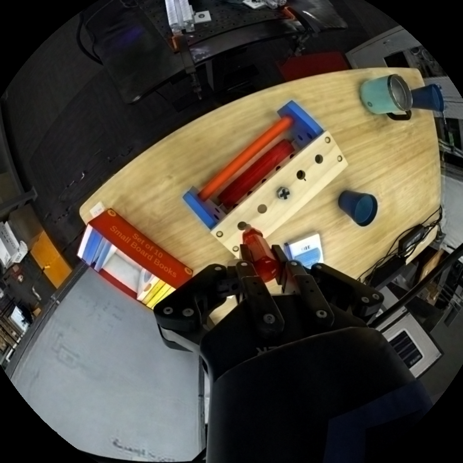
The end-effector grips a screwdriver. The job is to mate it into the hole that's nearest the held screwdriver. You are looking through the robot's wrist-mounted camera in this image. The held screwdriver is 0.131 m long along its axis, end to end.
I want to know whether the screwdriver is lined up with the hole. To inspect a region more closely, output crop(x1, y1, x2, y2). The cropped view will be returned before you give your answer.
crop(200, 180, 300, 280)
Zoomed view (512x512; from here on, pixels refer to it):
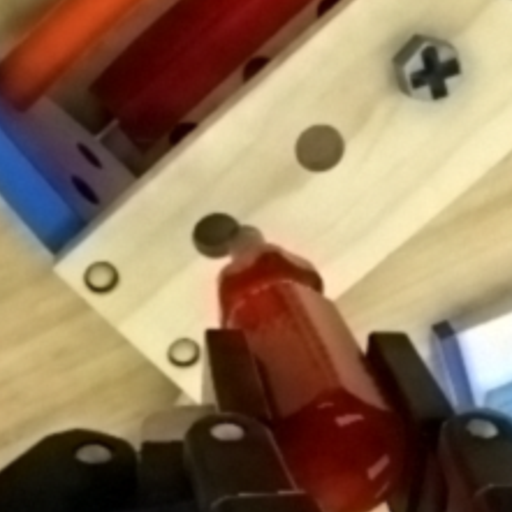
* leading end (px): (240,230)
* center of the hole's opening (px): (217,236)
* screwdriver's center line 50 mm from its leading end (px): (265,291)
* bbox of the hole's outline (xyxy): [193, 213, 241, 258]
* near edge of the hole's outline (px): (210,214)
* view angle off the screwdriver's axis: 18 degrees
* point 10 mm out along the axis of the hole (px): (221,249)
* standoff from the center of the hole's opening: 16.3 mm
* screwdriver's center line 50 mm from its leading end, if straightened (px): (269,312)
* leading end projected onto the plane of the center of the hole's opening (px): (233,210)
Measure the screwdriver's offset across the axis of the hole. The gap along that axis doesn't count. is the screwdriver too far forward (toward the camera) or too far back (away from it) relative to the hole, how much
too far forward, 6.4 mm
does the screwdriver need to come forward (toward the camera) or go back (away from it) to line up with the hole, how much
back, 6.4 mm
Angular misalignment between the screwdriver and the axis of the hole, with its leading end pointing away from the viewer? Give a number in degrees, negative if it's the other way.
6
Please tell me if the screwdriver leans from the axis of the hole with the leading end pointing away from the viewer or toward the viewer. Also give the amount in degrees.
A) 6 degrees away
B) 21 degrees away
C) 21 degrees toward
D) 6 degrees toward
A
